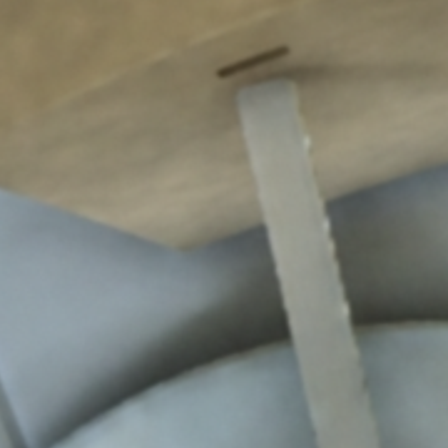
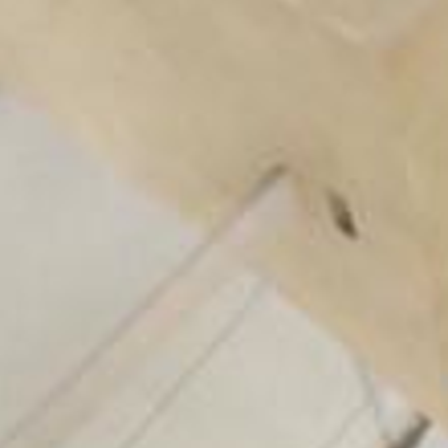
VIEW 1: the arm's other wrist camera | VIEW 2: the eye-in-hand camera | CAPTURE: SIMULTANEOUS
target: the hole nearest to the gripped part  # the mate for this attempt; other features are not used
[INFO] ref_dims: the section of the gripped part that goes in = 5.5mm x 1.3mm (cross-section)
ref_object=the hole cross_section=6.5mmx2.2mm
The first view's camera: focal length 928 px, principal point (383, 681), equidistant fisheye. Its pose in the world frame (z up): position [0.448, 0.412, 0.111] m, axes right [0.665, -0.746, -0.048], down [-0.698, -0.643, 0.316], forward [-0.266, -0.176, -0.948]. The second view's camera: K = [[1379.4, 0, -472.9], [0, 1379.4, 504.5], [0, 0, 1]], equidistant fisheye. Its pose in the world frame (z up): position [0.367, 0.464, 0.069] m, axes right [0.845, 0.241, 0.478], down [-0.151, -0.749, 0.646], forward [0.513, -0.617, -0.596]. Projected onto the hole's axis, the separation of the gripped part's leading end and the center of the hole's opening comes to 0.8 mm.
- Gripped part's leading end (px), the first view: (263, 84)
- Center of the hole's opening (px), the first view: (252, 61)
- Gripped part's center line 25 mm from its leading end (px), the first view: (323, 346)
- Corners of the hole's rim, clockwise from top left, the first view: (213, 71), (286, 44), (291, 52), (220, 79)
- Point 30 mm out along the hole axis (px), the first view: (361, 383)
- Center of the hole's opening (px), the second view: (340, 213)
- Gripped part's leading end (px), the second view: (288, 186)
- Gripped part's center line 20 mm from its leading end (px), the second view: (98, 378)
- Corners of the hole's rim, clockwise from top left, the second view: (322, 182), (346, 200), (358, 242), (335, 225)
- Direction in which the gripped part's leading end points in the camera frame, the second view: [0.70, -0.68, -0.21]
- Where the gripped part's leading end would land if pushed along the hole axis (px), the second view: (294, 178)
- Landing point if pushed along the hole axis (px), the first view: (261, 77)
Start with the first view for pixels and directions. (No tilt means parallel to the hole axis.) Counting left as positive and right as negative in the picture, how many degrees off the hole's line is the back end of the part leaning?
5.5°
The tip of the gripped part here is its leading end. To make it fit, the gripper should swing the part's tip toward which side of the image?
Left
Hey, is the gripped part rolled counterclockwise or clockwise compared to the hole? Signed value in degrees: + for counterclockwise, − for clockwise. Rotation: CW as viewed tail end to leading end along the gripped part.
1.6
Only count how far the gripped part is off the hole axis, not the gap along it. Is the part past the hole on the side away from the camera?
Yes
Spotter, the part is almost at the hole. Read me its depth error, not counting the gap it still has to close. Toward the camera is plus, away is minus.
-4 mm
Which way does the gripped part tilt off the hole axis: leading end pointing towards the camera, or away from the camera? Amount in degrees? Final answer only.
Towards, 1.6°
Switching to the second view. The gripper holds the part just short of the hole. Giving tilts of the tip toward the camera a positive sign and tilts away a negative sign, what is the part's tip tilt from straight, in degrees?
-4.7°
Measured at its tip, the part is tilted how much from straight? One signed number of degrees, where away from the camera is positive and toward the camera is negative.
+4.7°
